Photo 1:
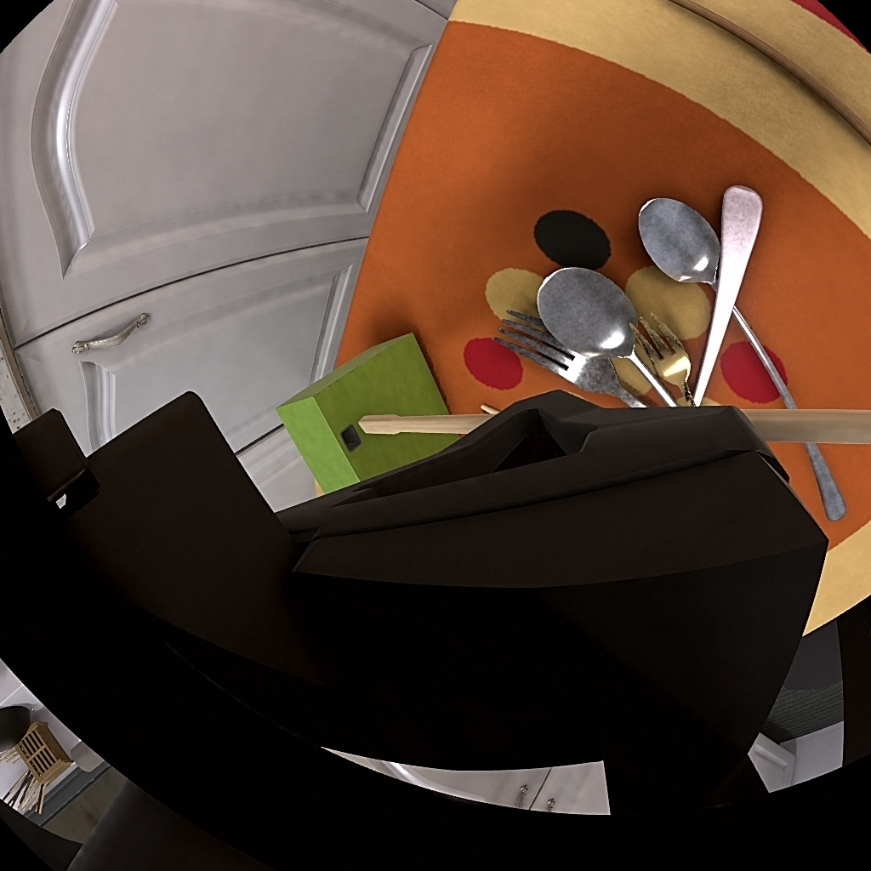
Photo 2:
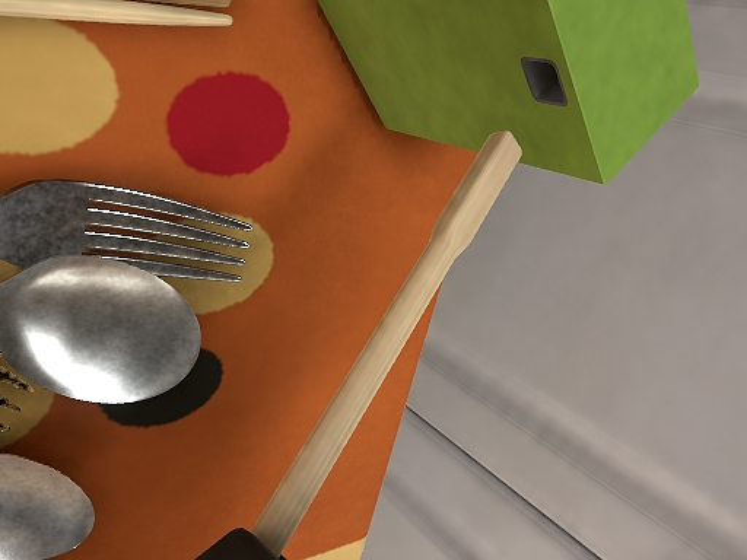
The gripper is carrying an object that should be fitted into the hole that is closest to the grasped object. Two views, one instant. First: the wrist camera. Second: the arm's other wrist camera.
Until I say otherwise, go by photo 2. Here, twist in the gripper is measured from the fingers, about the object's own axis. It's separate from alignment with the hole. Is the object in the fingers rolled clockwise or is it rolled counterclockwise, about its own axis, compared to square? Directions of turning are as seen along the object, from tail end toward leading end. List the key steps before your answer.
Across its leading end, its midline runs from (499, 128) to (515, 153)
Square in the fingers, that would run from (501, 128) to (513, 153)
So it's rolled about 9° counterclockwise
So: Counterclockwise

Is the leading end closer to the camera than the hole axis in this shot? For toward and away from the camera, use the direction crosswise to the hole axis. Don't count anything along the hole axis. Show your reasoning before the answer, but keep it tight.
Photo 2: leading end at (507, 141), hole at (544, 81)
Photo 1: leading end at (365, 424), hole at (350, 438)
Let g be the gap along the axis, d the offset away from photo 2's camera, and s the offset downward in photo 2
s ≈ 3.7 mm
In photo 2 it looks 13.4 mm out along the axis: 0.82 g + 0.57 d - 0.01 s = 13.4
In photo 1 it looks -5.4 mm across the axis (down is positive): -0.89 d - 0.45 s = -5.4
Solving: g = 13.5 mm, d = 4.2 mm
So: No

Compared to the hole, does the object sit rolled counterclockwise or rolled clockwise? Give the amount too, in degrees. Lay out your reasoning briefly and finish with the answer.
Across its leading end, its midline runs from (499, 128) to (515, 153)
Matched to the hole, that would run from (502, 128) to (513, 153)
So it's rolled about 10° counterclockwise
So: Counterclockwise, 10°

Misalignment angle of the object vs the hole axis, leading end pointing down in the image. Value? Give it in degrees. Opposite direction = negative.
-11

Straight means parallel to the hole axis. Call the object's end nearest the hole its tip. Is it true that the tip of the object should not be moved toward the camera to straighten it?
No
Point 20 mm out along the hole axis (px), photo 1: (378, 434)
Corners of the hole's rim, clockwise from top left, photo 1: (340, 434), (351, 424), (361, 442), (350, 451)
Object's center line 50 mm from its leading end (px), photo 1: (427, 424)
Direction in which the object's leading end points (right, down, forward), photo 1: [-0.59, -0.02, 0.81]
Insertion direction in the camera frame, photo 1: [-0.77, 0.10, 0.63]
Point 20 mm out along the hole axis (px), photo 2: (482, 141)
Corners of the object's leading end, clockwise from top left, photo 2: (489, 131), (510, 126), (526, 151), (505, 155)
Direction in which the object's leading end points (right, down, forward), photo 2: [0.49, -0.77, 0.41]
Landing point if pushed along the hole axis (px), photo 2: (547, 102)
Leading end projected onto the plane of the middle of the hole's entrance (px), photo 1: (347, 427)
